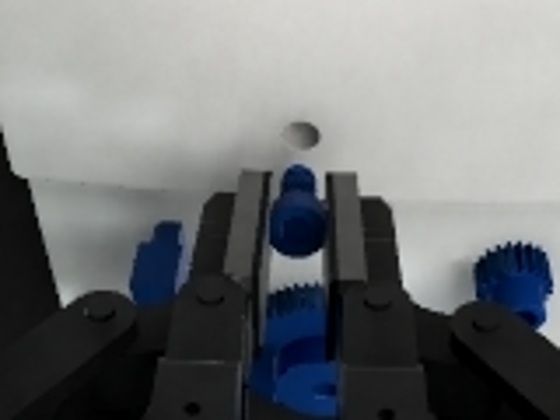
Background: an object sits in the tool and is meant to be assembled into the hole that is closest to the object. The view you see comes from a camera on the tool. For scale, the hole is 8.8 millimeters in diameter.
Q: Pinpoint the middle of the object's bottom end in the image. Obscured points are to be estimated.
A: (298, 180)

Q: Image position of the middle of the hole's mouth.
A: (300, 136)

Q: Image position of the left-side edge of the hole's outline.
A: (281, 135)

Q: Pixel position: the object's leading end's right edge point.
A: (316, 181)

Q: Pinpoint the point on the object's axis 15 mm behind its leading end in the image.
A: (298, 206)

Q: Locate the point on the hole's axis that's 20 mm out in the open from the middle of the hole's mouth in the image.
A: (296, 197)

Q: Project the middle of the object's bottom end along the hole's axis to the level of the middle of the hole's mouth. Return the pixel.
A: (300, 162)

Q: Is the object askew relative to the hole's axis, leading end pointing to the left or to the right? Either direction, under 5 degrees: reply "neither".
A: neither

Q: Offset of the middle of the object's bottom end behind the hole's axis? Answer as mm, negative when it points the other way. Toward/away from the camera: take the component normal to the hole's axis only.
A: 8.7

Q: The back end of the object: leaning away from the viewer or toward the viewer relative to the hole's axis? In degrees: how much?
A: 22 degrees toward
